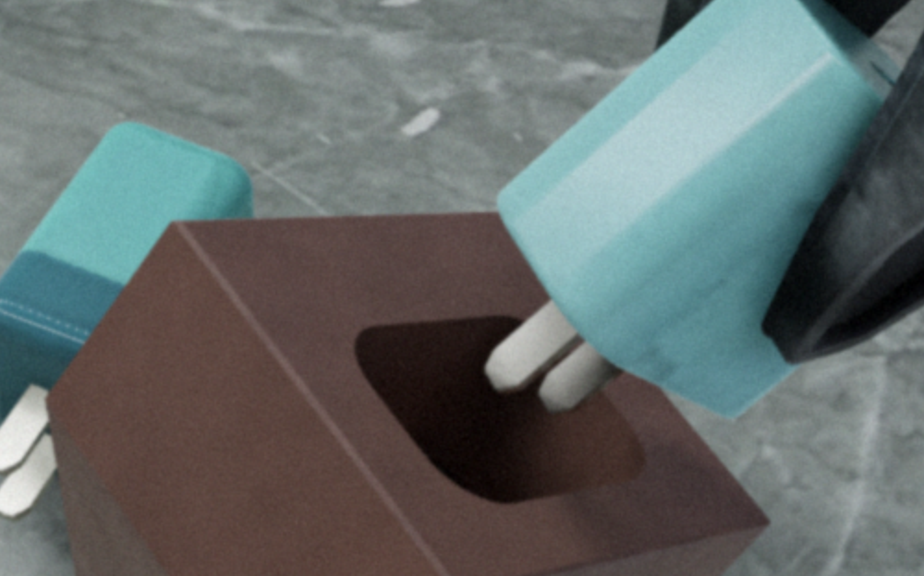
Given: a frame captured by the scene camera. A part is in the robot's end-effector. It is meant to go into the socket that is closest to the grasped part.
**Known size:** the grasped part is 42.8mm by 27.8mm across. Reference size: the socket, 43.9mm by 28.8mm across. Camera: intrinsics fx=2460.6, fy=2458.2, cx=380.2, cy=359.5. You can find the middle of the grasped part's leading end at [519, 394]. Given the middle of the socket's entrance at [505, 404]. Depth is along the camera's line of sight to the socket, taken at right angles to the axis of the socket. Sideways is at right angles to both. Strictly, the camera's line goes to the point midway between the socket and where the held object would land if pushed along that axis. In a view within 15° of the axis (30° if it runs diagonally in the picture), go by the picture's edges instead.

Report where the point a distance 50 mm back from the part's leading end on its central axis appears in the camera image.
[835, 124]
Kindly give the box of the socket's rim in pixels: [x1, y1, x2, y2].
[356, 315, 645, 503]
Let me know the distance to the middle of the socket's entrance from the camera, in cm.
30.5 cm
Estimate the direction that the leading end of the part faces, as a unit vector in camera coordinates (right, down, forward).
[-0.71, 0.63, 0.31]
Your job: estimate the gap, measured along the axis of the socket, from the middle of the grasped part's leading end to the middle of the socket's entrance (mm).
4 mm
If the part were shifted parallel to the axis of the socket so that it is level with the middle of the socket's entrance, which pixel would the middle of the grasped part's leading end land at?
[500, 417]
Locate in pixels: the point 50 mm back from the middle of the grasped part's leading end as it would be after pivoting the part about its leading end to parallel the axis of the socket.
[775, 93]
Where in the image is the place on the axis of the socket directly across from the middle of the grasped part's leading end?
[524, 382]
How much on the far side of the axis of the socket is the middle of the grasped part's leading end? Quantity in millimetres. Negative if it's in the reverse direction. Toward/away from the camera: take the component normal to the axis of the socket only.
-3
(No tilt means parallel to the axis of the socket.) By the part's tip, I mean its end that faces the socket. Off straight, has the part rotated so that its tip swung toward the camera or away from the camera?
Toward the camera
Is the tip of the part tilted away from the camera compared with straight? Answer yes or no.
no
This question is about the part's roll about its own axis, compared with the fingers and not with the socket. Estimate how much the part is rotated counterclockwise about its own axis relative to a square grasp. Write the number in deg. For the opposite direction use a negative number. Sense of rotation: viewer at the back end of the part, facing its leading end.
-2
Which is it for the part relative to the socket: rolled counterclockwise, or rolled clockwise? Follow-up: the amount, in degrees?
clockwise, 11°
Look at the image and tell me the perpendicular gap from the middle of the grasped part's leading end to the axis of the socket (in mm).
3 mm
